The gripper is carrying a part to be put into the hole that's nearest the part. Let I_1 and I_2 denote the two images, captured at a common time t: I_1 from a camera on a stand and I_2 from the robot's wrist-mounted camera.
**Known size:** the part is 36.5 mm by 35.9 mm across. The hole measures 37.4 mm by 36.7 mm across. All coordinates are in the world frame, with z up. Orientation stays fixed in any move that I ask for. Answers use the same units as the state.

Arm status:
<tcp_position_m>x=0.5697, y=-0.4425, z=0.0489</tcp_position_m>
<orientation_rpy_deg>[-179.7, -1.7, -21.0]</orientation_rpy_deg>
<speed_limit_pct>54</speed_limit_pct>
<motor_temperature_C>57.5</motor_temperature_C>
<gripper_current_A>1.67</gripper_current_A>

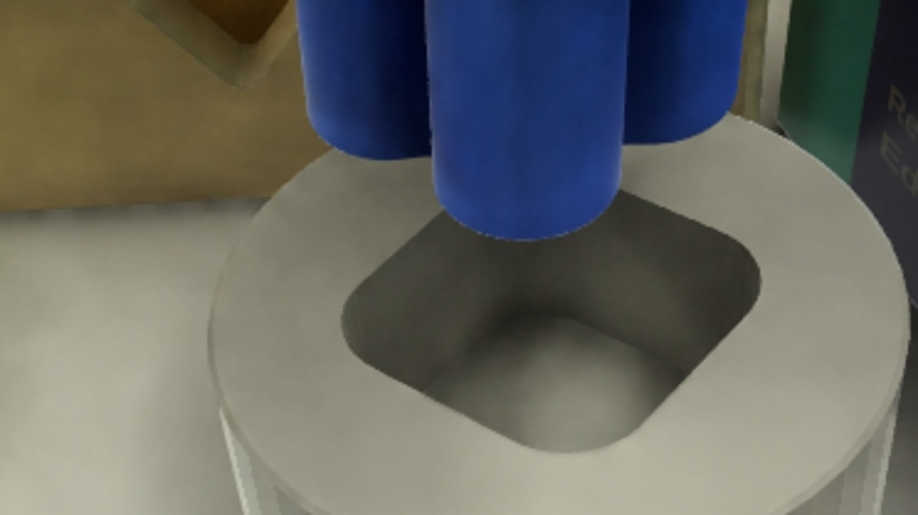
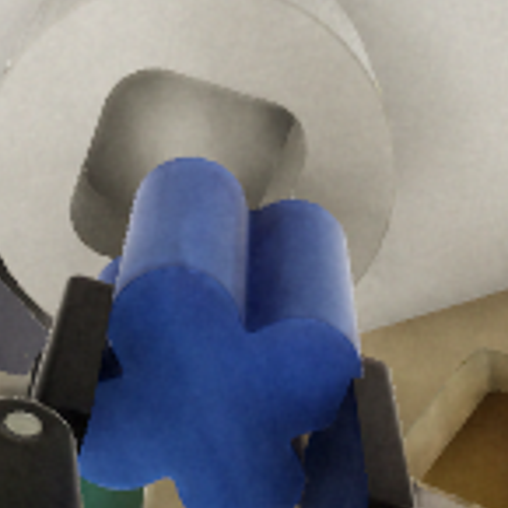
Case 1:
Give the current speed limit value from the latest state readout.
54%
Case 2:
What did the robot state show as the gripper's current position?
x=0.5697, y=-0.4425, z=0.0489
